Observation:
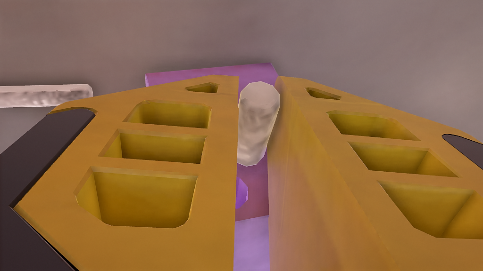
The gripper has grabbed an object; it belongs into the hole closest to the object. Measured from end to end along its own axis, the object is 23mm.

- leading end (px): (246, 153)
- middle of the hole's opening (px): (225, 191)
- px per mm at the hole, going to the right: 3.8
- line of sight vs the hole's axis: 40°
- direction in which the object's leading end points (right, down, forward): [-0.11, 0.51, 0.85]
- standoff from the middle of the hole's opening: 0.0177 m
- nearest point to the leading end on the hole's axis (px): (231, 143)
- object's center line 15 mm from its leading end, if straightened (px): (254, 103)
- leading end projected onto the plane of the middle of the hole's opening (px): (238, 201)
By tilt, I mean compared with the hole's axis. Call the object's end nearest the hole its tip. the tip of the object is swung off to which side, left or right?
left
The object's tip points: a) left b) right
a
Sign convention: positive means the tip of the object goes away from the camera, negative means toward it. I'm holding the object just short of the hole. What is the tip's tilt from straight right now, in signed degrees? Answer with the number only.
15
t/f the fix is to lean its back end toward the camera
false
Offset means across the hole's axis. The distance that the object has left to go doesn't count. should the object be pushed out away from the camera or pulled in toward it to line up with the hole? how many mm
pushed out away from the camera, 2.6 mm
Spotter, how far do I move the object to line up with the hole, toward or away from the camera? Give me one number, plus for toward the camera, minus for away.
-2.6 mm
